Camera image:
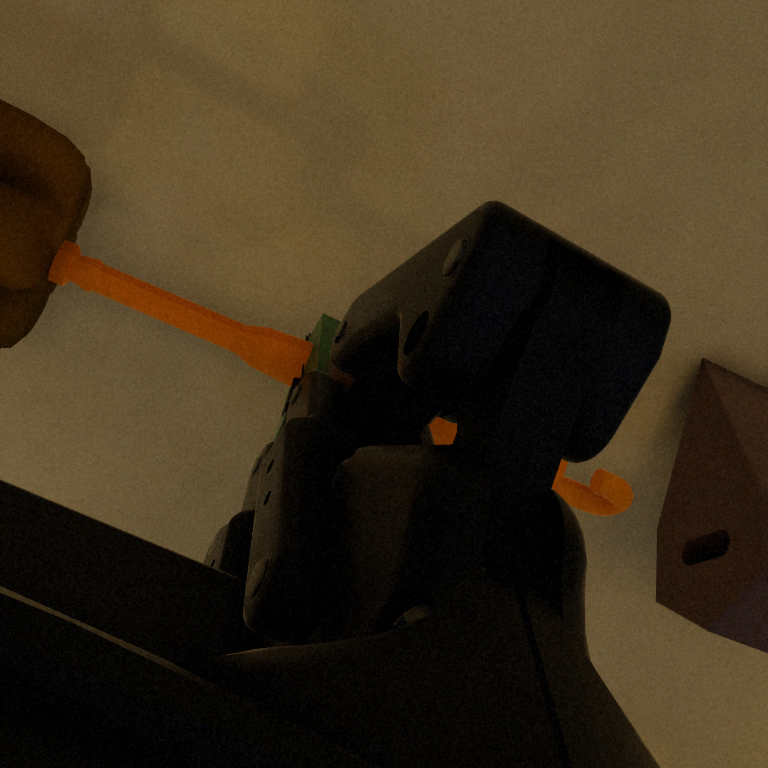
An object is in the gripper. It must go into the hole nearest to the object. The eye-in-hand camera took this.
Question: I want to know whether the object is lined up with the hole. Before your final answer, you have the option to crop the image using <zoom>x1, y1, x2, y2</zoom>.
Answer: <zoom>500, 400, 750, 650</zoom>
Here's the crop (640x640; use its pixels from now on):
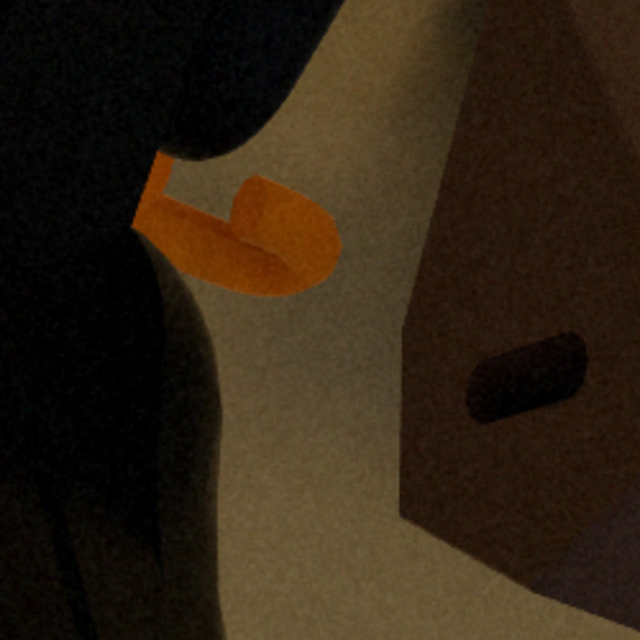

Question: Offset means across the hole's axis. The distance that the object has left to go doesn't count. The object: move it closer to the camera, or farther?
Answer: Closer

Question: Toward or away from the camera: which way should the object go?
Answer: Toward the camera

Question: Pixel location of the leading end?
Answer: (320, 269)

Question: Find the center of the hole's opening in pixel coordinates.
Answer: (524, 378)

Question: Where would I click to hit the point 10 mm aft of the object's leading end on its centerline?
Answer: (243, 236)

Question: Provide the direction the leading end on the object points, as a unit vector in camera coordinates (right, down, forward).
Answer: [0.88, 0.39, 0.27]

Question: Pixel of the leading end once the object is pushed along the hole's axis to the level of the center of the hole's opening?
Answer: (524, 351)
